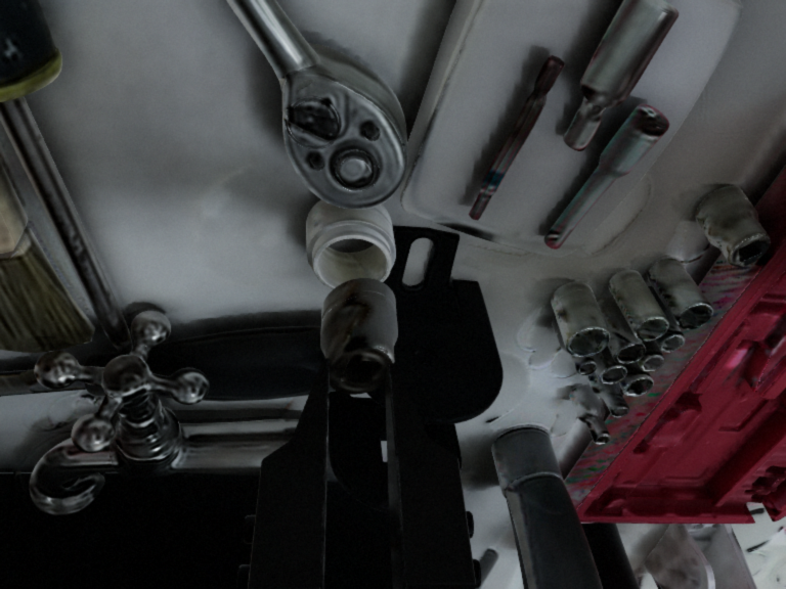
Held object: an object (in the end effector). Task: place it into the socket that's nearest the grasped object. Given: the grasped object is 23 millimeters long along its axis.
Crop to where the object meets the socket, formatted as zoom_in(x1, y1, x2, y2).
zoom_in(190, 80, 520, 410)
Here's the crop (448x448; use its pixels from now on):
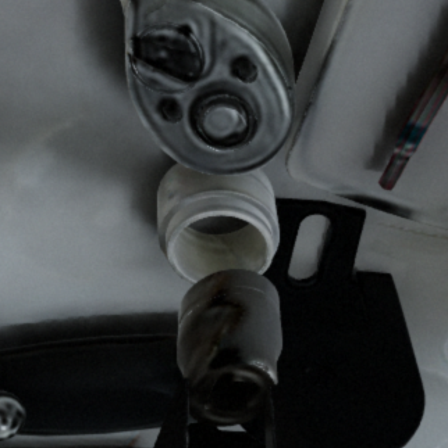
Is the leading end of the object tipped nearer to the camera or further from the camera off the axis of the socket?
further
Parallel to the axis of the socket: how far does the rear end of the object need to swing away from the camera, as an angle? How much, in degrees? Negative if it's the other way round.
2
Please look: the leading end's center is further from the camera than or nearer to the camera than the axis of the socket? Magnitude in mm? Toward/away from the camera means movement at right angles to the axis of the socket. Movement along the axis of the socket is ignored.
9.6 mm nearer
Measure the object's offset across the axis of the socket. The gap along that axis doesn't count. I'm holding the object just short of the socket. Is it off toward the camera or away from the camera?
It's off toward the camera.
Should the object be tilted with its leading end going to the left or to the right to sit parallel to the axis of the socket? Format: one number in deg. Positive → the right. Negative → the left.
-4
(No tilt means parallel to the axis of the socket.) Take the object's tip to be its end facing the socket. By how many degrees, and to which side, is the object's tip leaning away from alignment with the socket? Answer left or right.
4 degrees, right
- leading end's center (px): (228, 305)
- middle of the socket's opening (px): (220, 252)
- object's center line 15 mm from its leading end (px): (229, 360)
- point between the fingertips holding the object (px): (227, 380)
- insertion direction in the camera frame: [-0.12, -0.67, 0.73]
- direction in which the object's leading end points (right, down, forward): [-0.05, -0.65, 0.76]
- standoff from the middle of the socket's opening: 27.6 mm
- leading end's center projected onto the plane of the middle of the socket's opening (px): (217, 218)
